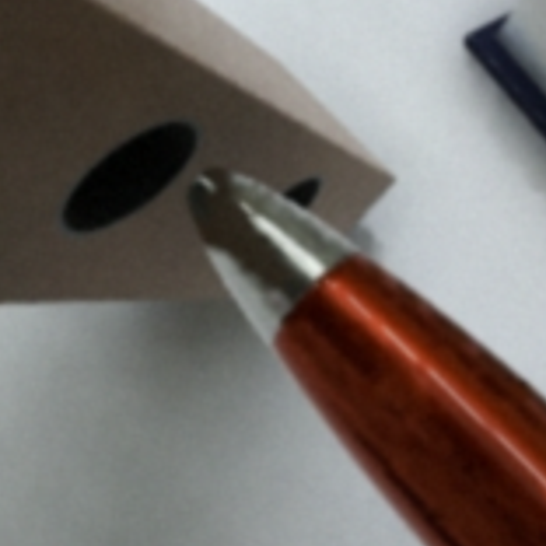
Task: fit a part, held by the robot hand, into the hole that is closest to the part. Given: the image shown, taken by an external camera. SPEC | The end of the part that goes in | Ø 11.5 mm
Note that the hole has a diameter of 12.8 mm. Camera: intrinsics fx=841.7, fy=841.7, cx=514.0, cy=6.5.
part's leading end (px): (202, 183)
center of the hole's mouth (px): (133, 177)
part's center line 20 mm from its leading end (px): (364, 343)
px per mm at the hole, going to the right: 12.7
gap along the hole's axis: 5.0 mm
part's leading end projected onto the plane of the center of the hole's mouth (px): (167, 143)
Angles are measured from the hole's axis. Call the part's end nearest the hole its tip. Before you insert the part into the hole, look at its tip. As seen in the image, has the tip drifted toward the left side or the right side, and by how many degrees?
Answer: The left side, 2 degrees
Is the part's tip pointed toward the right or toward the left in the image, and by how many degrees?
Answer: Toward the left, 2°
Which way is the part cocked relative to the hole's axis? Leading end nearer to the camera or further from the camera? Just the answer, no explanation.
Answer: further
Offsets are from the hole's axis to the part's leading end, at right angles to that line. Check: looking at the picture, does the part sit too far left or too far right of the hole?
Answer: Too far right
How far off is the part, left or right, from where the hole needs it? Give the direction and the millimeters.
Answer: 3.8 mm right
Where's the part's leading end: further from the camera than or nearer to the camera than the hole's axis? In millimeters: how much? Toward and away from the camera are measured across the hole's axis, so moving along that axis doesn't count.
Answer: 1.0 mm nearer
